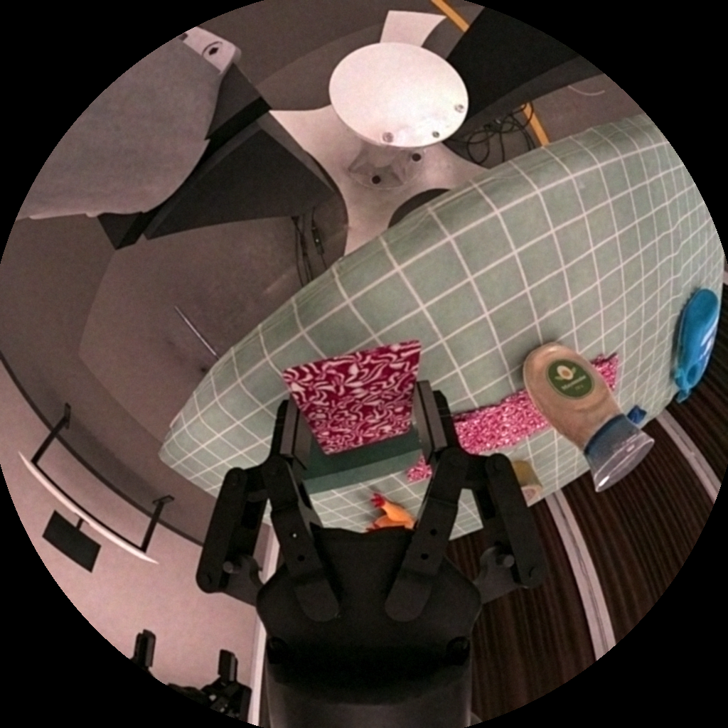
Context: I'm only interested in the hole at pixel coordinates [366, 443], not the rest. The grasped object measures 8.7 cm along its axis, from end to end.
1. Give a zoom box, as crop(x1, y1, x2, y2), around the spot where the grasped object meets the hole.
crop(260, 320, 490, 550)
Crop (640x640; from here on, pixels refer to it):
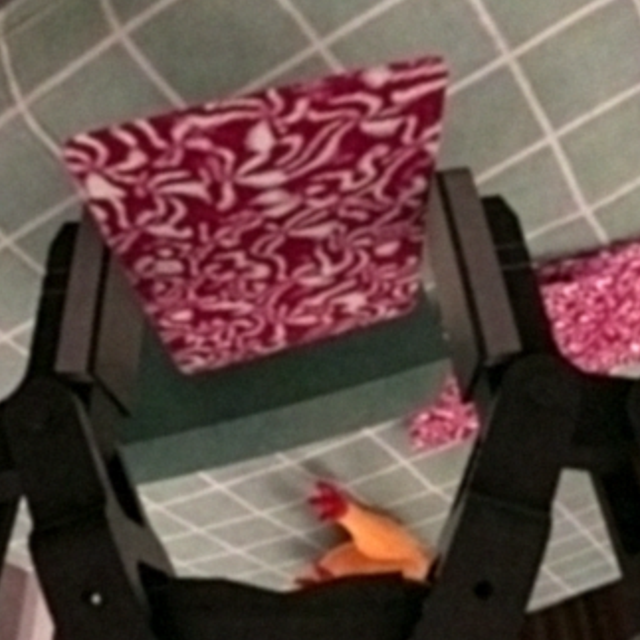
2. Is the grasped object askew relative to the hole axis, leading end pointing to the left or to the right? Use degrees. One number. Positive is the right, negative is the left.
1.0
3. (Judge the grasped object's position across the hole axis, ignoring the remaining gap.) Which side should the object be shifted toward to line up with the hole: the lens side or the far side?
the far side
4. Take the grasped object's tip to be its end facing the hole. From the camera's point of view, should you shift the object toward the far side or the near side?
The far side
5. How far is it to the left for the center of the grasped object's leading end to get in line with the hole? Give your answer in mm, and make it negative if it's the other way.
0.7
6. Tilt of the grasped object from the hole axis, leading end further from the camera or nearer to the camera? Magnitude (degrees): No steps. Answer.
Further, 1.5°
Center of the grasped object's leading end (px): (299, 344)
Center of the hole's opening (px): (296, 342)
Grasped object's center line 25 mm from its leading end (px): (291, 297)
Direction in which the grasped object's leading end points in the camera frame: [0.08, 0.64, 0.76]
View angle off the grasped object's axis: 23.0°
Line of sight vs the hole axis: 24.6°
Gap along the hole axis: 34.6 mm
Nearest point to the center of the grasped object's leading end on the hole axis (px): (288, 285)
